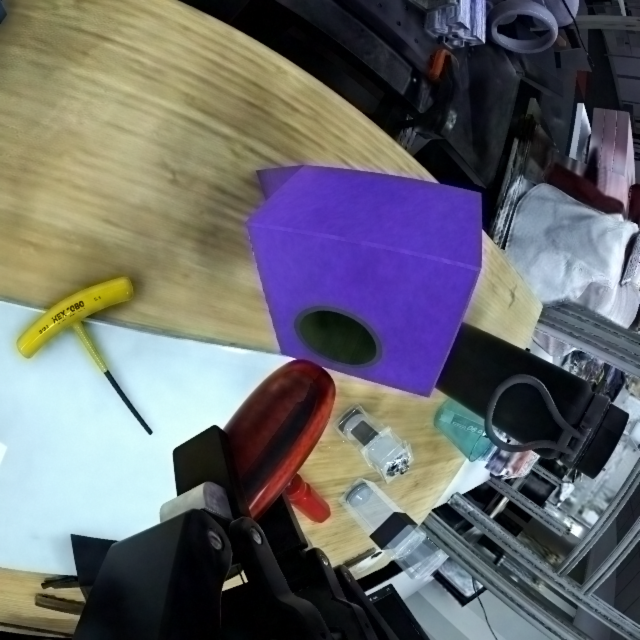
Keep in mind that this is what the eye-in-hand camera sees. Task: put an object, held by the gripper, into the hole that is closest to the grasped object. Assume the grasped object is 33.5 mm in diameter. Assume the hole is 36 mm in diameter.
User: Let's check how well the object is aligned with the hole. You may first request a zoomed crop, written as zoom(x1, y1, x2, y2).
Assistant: zoom(130, 230, 440, 540)
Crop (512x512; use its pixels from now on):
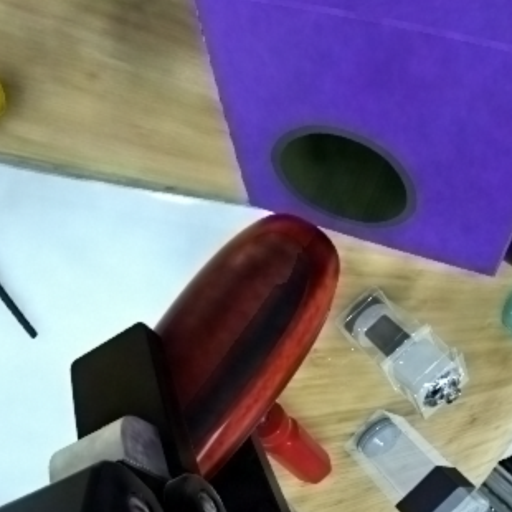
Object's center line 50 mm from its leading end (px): (194, 390)
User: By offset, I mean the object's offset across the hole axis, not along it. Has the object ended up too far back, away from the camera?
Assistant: Yes
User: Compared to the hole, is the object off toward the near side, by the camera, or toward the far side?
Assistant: Toward the far side, 6 mm.
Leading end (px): (310, 232)
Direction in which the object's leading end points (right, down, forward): [0.53, -0.67, 0.52]
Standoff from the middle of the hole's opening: 14 mm
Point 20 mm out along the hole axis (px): (313, 243)
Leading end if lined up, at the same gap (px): (322, 225)
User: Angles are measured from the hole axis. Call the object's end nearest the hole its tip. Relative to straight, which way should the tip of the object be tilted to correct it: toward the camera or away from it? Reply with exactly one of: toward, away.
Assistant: away
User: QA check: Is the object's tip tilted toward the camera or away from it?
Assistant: The tip is tilted 3° toward the camera.
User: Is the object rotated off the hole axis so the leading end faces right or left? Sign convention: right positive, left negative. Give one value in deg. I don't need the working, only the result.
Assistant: 9
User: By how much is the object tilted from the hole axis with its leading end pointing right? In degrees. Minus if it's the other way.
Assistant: 9
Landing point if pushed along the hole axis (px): (330, 189)
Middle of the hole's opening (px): (342, 181)
